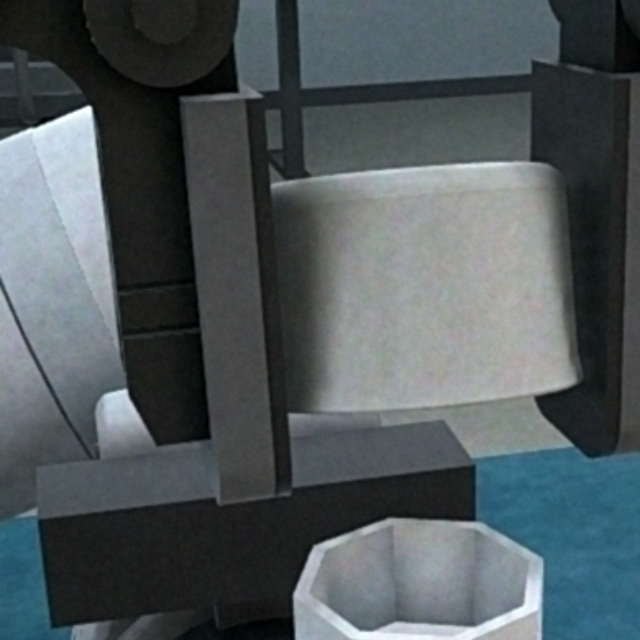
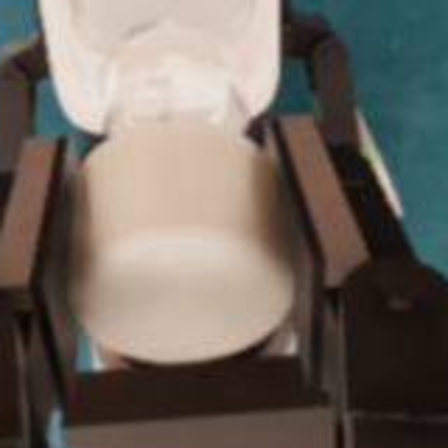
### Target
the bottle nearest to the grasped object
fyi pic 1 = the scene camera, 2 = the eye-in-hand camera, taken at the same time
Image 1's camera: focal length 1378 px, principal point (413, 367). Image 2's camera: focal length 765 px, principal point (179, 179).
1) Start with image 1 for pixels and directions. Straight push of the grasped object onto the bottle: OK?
No. Tilt the grasped object's rear end 4° right and 16° toward the camera, pivoting on its leading end. Move the grasped object 3 mm toward the camera. Then push it straight on.
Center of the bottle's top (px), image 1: (420, 575)
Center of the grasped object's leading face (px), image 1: (421, 390)
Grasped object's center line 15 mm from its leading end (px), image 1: (408, 240)
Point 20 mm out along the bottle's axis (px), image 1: (418, 396)
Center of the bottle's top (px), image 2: (176, 124)
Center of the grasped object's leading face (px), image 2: (175, 196)
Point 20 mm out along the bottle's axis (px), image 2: (180, 181)
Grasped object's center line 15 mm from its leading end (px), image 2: (180, 273)
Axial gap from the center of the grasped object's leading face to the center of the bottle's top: 19 mm
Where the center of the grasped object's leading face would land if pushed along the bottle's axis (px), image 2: (171, 139)
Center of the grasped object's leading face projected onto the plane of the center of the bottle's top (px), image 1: (423, 560)
